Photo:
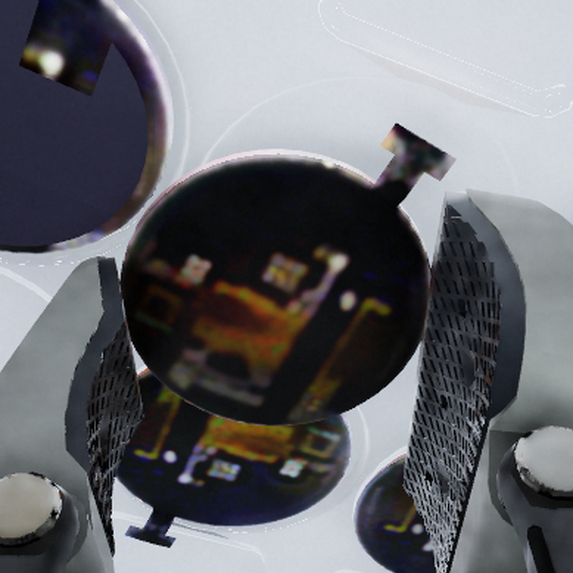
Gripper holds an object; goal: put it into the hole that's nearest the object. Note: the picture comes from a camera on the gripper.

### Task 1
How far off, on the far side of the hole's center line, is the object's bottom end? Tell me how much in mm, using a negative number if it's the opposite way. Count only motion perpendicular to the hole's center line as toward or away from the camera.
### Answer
8
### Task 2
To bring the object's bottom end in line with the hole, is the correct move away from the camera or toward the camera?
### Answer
Toward
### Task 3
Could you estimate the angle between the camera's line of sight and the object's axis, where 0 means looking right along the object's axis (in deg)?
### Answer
30.0°
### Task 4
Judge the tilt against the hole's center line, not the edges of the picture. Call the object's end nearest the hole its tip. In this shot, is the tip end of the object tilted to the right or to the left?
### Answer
It's tilted to the left.
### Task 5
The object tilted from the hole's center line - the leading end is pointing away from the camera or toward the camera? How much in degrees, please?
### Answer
Away, 8.4°
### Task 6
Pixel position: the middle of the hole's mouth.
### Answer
(354, 231)
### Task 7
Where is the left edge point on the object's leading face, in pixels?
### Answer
(123, 299)
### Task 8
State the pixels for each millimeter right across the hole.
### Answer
6.8
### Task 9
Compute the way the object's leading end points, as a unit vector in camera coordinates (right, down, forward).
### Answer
[0.00, -0.51, 0.86]
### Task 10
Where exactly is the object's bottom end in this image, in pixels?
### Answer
(276, 293)
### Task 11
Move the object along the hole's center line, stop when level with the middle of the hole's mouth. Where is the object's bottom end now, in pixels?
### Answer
(276, 276)
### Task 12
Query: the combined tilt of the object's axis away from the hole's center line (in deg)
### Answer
8.5°
